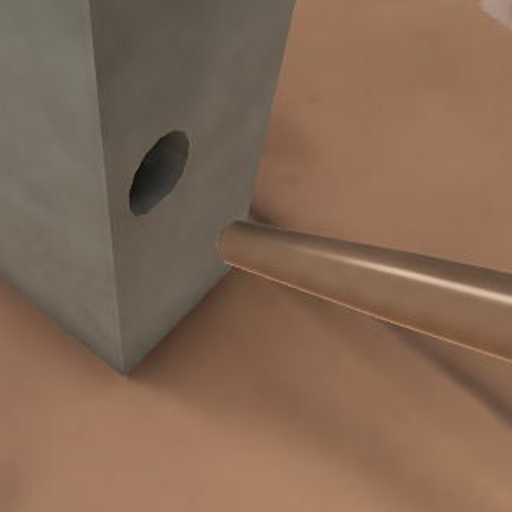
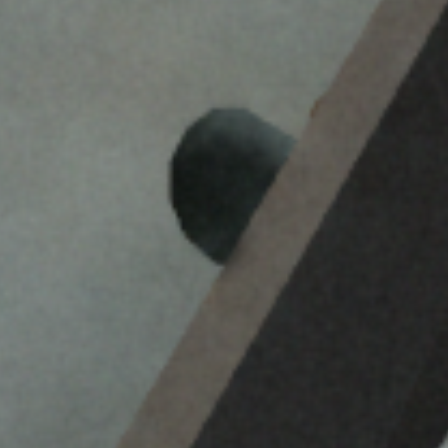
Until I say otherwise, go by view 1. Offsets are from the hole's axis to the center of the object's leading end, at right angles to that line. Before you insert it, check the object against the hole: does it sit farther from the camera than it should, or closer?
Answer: Farther
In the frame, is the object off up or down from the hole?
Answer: down
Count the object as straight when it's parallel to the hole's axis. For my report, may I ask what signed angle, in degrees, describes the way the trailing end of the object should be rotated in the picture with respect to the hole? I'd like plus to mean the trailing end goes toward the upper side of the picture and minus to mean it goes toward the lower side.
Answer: -13°
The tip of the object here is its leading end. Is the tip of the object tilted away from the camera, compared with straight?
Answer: Yes
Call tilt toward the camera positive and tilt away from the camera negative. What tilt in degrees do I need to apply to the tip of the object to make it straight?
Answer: +13°
